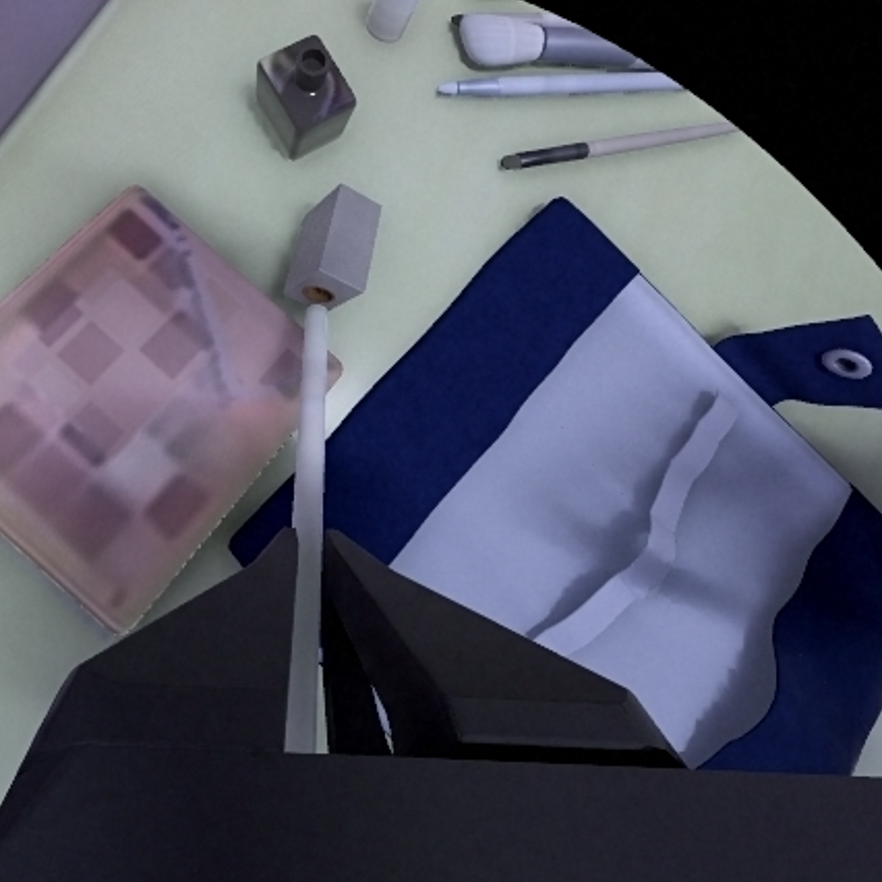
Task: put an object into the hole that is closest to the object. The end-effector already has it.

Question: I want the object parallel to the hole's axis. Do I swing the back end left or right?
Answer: left

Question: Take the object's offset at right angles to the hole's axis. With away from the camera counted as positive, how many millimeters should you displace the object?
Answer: -3.5 mm

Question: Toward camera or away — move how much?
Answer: 3.5 mm toward the camera.

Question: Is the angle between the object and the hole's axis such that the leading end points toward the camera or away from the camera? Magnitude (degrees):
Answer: away, 13°

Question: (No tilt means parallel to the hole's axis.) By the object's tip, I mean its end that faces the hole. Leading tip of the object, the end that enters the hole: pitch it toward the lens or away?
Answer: Toward the lens

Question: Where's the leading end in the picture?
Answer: [317, 308]

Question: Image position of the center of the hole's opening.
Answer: [318, 294]

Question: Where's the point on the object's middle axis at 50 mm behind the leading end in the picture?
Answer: [310, 459]

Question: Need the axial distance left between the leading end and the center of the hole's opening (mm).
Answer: 3.4 mm

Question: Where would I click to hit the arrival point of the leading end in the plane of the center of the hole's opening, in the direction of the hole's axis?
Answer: [319, 299]

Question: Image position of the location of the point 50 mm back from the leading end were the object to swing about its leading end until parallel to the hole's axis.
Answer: [278, 464]

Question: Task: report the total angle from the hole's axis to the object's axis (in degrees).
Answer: 16°
